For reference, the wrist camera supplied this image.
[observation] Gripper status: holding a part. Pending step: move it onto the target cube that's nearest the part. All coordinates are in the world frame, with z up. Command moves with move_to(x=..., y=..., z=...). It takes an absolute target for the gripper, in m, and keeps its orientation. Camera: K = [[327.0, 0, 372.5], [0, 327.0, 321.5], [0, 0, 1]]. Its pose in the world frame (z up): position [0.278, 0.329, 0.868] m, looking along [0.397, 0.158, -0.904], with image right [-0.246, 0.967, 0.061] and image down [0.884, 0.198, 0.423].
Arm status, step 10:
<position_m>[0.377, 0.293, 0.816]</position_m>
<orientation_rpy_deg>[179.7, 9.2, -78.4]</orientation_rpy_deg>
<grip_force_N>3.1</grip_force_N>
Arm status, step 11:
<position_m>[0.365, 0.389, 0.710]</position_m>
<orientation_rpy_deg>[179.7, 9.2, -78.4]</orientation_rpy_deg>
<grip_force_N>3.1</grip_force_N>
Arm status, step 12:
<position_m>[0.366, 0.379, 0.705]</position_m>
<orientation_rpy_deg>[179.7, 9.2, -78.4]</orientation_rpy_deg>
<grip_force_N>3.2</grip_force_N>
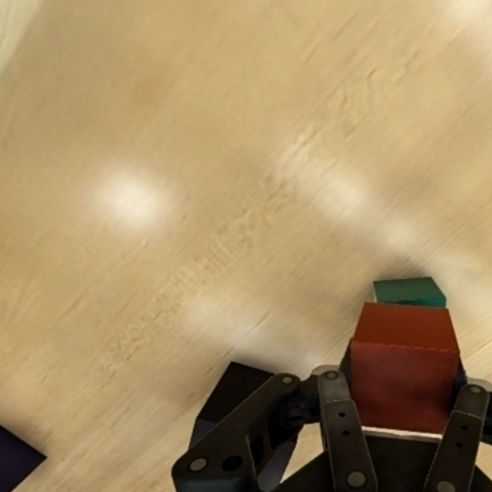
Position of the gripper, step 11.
[0.365, 0.389, 0.710]
